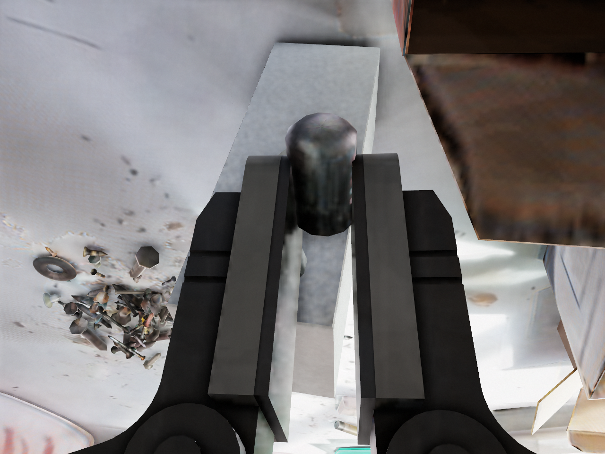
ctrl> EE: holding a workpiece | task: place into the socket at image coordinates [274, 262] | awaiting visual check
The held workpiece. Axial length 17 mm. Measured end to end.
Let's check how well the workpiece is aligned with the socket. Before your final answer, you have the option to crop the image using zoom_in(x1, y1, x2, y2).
zoom_in(160, 90, 470, 400)
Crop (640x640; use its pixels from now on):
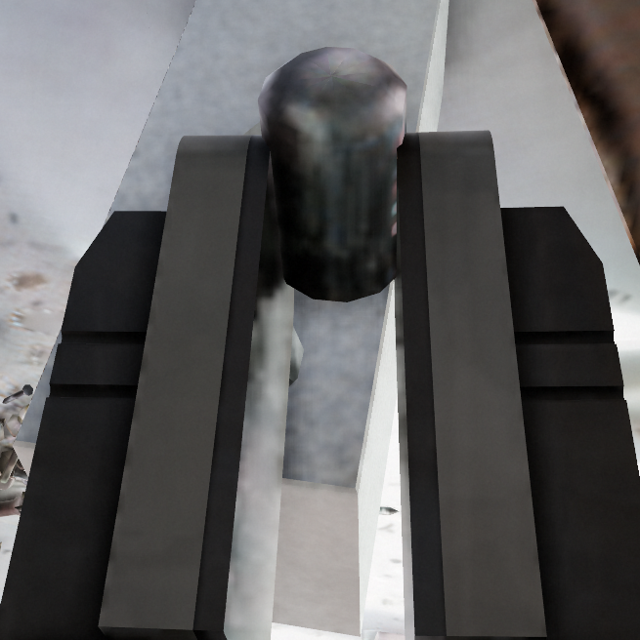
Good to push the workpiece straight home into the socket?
Not yet. Tilt the workpiece's tail end 4° toward the viewer, pivoting on its leading end. Move the workpiece 10 mm to the left and 4 mm away from the viewer. Then guide it straight in.
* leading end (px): [340, 255]
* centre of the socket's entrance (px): [236, 356]
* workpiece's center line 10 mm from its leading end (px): [335, 158]
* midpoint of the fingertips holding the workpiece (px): [338, 281]
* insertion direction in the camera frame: [0.06, 0.64, 0.77]
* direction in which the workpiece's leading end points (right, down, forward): [0.07, 0.69, 0.72]
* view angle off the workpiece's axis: 45°
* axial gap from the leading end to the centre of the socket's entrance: 17 mm
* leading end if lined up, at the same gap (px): [216, 234]
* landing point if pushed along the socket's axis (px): [344, 377]
